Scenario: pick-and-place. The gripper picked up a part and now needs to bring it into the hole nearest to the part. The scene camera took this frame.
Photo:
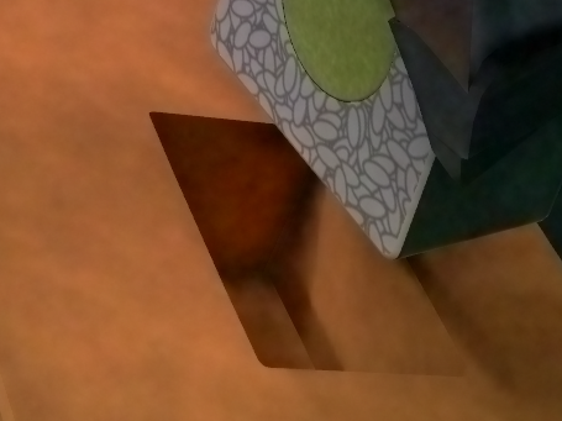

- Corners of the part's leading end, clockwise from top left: (202,42), (351,14), (546,227), (390,269)
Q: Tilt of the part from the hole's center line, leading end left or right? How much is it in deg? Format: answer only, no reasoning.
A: Right, 4°
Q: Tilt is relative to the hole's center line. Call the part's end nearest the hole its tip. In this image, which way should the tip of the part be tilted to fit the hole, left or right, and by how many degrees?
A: Left, 4 degrees
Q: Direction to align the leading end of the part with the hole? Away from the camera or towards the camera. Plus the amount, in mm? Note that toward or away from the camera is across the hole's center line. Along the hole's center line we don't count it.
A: Towards, 3.6 mm
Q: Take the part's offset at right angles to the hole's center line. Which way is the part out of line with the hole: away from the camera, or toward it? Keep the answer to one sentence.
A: It is out of line away from the camera.
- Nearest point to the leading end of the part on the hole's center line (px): (345,140)
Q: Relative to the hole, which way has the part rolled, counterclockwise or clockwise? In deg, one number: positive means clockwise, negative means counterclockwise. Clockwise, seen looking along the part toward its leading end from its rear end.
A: -14
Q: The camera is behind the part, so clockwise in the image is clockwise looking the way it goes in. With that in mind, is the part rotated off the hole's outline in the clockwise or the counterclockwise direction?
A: It's rotated off in the counterclockwise direction.
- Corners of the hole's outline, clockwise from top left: (144,110), (333,129), (473,377), (260,367)
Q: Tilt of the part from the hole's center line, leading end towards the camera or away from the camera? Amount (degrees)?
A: Away, 7°
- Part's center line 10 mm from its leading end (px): (395,59)
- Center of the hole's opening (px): (300,237)
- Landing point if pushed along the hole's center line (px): (324,228)
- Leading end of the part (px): (369,132)
